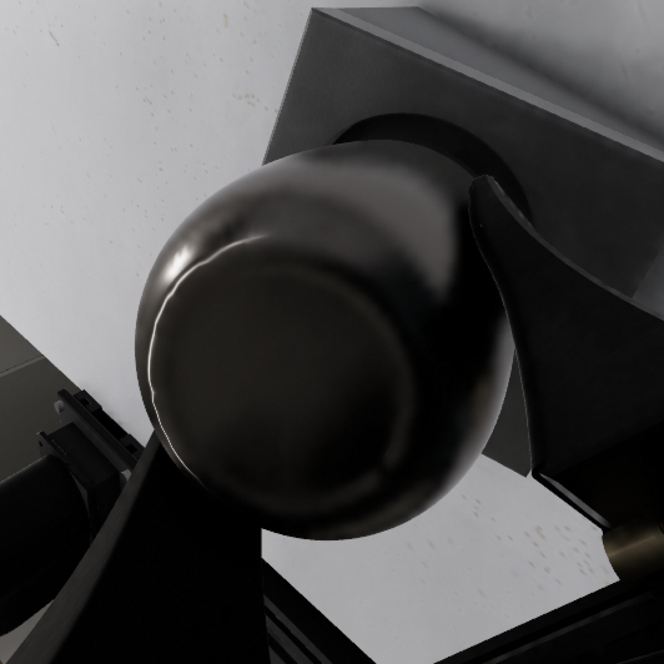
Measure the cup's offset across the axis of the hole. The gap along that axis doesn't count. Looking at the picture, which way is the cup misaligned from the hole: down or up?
Down

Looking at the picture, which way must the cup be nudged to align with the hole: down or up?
Up

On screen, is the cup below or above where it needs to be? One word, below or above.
below

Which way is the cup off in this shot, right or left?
It's off to the left.

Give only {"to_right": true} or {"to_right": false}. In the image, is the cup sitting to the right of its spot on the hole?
{"to_right": false}

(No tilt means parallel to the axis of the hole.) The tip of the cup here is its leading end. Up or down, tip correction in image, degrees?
Up 5°

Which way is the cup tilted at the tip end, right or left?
Left
